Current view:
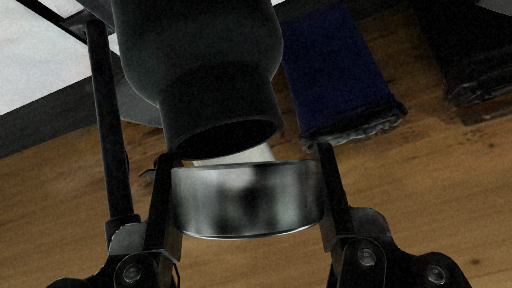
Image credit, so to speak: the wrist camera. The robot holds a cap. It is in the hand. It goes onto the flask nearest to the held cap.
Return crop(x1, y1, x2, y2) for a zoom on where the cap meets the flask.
crop(120, 10, 370, 260)
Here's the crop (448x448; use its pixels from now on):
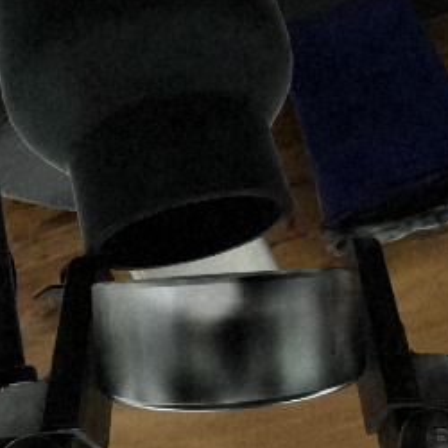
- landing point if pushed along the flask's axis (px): [213, 225]
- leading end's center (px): [226, 274]
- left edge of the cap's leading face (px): [95, 282]
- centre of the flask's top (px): [193, 236]
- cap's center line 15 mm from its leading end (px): [230, 343]
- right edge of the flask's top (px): [294, 209]
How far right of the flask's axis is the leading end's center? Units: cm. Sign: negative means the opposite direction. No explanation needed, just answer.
0.49
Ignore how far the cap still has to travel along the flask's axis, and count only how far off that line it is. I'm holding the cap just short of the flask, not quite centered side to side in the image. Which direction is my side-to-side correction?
Leftward.
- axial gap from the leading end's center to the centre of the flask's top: 1.17 cm
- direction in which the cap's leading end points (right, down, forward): [-0.06, -1.00, 0.05]
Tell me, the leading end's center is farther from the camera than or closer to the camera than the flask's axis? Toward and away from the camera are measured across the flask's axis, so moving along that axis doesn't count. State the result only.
closer
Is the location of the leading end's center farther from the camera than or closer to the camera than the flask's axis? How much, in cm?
0.42 cm closer
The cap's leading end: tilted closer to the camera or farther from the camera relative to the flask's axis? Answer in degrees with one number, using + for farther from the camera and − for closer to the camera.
-12.9
